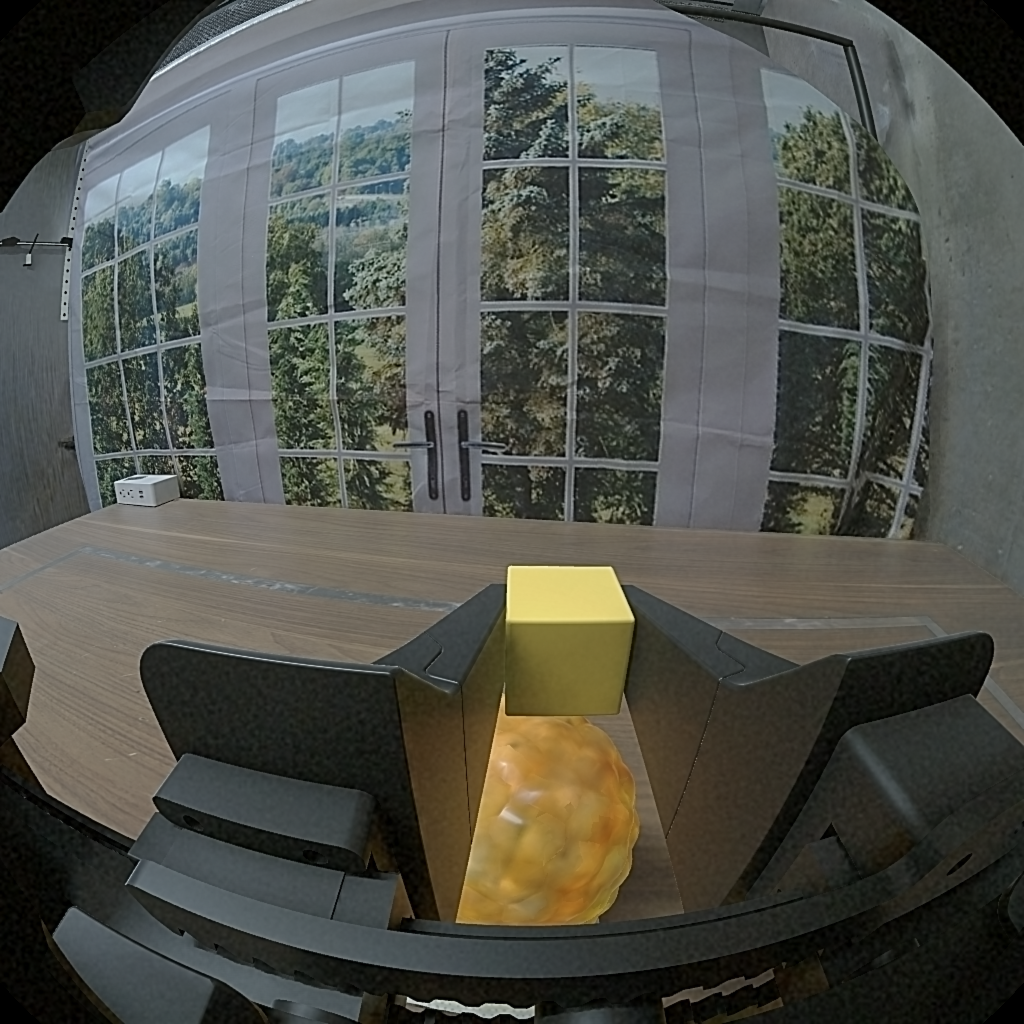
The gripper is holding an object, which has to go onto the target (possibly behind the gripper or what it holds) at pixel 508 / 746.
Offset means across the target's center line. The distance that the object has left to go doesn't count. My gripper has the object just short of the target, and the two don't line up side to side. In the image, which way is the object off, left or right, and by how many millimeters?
Right, 12 mm
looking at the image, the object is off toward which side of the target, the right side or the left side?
the right side
